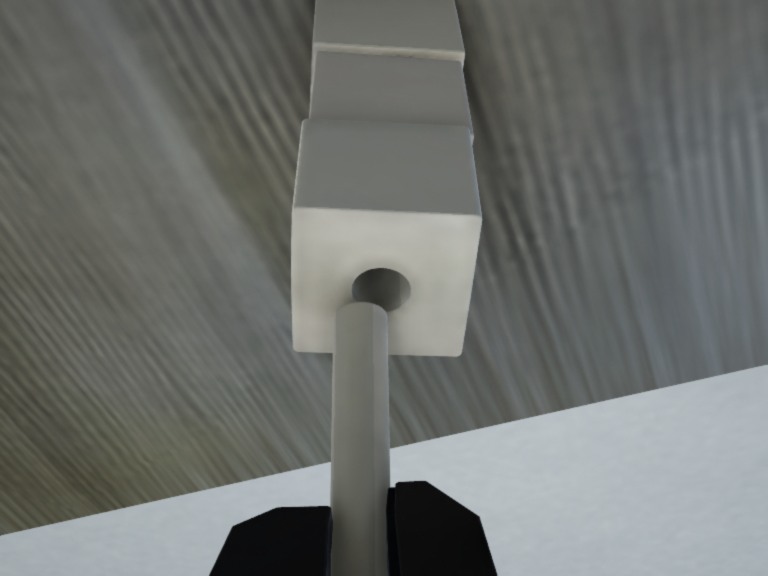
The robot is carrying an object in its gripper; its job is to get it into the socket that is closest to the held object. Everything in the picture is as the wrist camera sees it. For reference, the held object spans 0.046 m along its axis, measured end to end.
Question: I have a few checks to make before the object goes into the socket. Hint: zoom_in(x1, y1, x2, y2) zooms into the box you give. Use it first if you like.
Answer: zoom_in(150, 170, 500, 520)
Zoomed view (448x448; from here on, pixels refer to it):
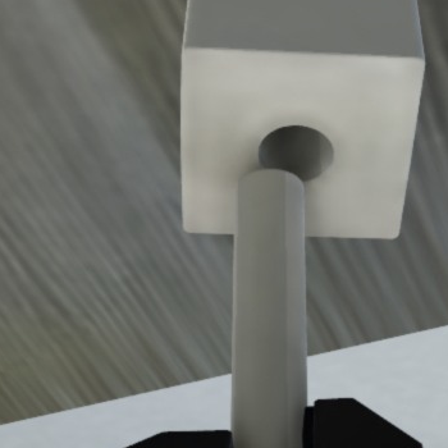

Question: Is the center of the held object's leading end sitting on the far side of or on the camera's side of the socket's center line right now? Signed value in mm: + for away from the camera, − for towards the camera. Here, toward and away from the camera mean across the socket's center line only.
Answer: 3.0

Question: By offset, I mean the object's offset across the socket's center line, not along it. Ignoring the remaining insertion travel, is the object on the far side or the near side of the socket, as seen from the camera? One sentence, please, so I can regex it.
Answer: It is on the far side.

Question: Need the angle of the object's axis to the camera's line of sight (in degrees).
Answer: 60°

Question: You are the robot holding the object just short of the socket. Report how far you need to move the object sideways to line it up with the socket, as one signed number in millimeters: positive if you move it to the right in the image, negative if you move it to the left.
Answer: +3.4 mm

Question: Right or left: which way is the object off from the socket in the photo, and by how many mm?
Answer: Left, 3.4 mm

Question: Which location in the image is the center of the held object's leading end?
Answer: [269, 184]

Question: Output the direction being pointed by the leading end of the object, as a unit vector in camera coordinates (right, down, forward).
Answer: [-0.01, -0.85, 0.53]

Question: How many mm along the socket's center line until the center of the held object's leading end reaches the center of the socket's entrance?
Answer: 2.1 mm

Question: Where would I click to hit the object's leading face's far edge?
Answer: [269, 201]

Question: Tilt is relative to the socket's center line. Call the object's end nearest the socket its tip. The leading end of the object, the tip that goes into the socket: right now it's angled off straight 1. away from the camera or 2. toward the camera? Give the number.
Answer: 2

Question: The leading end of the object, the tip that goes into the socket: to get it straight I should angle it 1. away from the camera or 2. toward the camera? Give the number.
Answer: 1

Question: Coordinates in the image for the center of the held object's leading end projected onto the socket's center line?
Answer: [296, 166]

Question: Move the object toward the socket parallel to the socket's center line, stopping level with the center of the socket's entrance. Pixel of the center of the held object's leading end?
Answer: [269, 173]

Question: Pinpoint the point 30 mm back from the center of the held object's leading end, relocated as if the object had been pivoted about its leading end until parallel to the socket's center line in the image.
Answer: [268, 377]

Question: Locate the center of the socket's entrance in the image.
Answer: [296, 155]

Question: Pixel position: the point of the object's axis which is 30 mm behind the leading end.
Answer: [269, 415]
